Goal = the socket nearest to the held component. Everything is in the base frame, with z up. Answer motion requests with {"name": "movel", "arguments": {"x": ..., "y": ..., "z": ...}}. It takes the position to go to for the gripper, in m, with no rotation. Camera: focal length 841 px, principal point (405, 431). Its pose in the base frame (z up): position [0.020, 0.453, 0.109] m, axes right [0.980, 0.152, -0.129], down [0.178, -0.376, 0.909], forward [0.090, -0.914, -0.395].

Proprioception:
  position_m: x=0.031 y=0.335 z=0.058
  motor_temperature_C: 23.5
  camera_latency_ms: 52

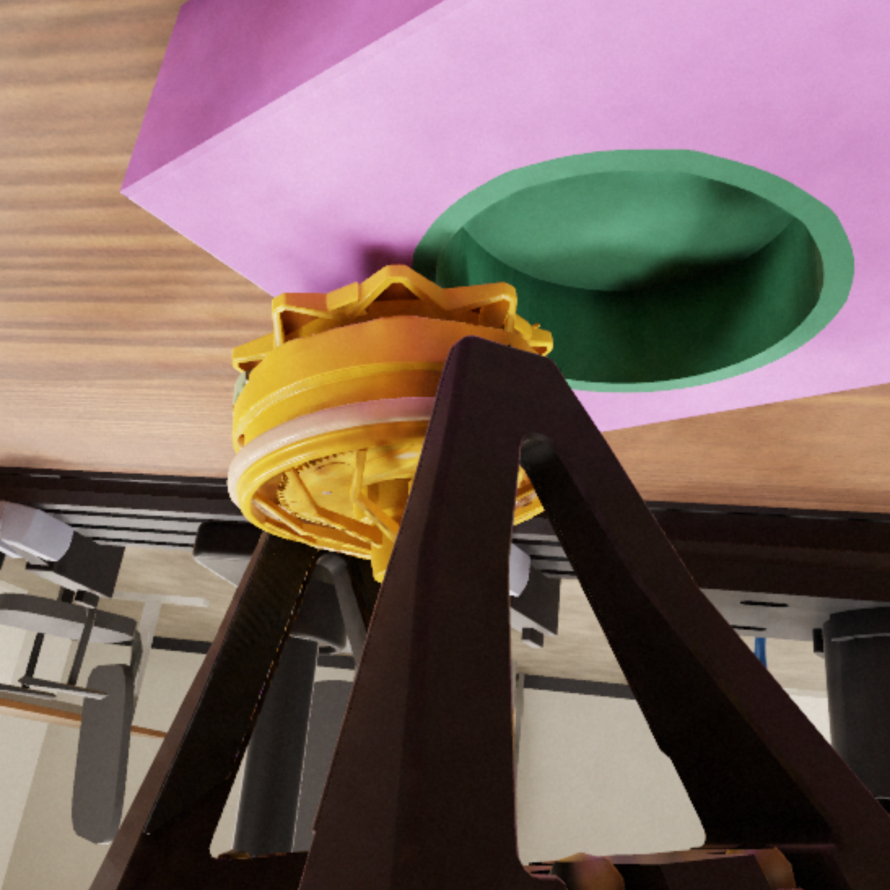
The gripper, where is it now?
x=0.031 y=0.335 z=0.058
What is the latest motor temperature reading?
23.5 C
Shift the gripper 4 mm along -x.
{"name": "movel", "arguments": {"x": 0.027, "y": 0.335, "z": 0.058}}
